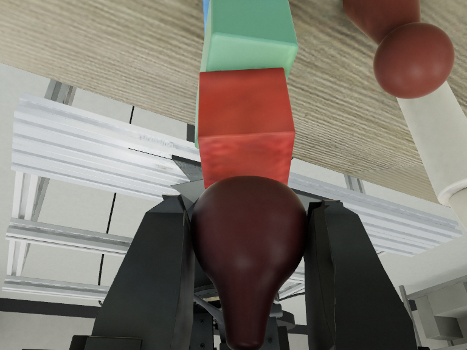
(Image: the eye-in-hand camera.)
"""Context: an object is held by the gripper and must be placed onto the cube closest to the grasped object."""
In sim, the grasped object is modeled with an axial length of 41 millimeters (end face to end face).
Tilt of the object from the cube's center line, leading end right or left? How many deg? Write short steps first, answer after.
Leading end at (249, 201)
30 mm back along its center line: (246, 305)
If it were straight, that would be at (257, 305)
The difference has a component of 11.1 px left
At about 4.0 px/mm, that's 11.1 / 4.0 = 2.8 mm
Its rear end leans asin(2.8 / 30) = 5° that way, so its leading end points right
So: 5 degrees right
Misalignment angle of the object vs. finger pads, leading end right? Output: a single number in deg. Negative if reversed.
1
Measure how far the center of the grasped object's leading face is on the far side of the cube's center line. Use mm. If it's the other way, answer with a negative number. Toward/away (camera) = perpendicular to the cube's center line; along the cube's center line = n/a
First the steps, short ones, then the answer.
Leading end at (249, 201), cube at (246, 165)
Gap along the axis ≈ 14.5 mm
Pushed straight on, it lands at (247, 161)
Its miss has a component of 4.1 px closer to the camera
Scale that way ≈ 1.83 px/mm
Offset = 4.1 / 1.83 = 2.2 mm
So: -2.2
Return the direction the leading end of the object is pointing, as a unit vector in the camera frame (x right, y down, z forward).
[0.06, -0.83, 0.55]
